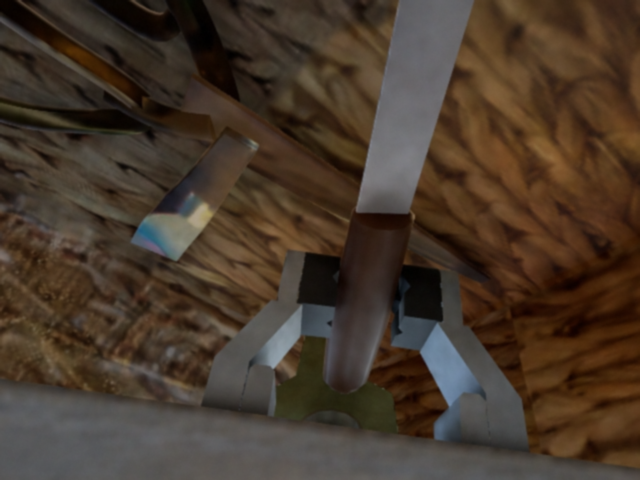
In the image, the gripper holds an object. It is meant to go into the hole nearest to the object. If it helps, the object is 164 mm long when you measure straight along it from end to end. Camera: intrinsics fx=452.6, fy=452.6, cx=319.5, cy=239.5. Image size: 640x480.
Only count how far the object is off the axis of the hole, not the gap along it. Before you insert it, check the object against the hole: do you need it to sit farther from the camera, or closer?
Closer
